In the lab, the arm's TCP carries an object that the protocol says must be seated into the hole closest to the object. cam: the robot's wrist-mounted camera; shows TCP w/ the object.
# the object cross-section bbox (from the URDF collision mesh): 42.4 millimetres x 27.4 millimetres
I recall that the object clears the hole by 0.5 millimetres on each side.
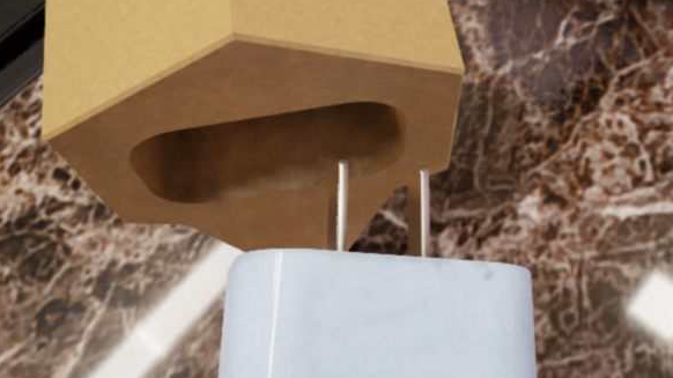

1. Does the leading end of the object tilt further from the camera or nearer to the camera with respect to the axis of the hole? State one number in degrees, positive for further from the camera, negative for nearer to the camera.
-7

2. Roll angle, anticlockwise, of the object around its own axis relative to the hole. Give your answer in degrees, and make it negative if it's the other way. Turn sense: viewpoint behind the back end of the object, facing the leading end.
-17

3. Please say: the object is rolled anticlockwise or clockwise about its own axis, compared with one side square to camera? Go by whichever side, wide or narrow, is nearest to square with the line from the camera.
clockwise

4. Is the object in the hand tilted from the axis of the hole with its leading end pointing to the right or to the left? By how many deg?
11° right

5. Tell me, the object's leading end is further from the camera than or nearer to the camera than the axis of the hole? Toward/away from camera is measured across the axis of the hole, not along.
nearer

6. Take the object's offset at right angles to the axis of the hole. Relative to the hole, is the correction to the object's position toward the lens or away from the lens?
Away from the lens

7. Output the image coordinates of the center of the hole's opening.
(274, 157)

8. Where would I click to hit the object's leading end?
(379, 168)

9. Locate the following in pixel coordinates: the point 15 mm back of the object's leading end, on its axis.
(377, 265)

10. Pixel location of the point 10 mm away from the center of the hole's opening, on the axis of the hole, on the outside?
(281, 214)

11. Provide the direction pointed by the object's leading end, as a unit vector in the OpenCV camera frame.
[0.02, -0.94, 0.35]

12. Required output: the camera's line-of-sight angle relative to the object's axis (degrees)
72

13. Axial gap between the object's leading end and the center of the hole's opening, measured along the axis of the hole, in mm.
7 mm

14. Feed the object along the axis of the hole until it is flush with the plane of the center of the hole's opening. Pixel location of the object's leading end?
(371, 127)

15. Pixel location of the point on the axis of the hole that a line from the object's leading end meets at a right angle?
(279, 197)

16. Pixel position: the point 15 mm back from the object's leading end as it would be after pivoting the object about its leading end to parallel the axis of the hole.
(396, 261)
